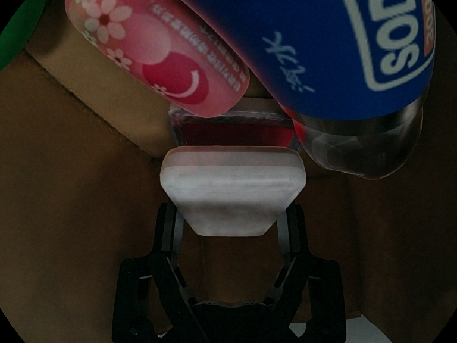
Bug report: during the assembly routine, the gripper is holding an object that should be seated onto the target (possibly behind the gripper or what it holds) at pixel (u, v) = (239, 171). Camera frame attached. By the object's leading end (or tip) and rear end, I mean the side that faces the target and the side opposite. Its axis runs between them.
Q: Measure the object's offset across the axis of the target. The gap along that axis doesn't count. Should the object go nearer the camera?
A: No
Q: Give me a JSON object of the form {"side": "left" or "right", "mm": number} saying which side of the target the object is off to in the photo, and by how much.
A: {"side": "left", "mm": 6}
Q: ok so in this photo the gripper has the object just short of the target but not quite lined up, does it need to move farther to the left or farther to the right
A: farther to the right
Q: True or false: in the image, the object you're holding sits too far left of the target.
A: True
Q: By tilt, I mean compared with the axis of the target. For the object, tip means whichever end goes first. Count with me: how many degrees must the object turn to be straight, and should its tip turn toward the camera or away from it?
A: 5 degrees, toward the camera.
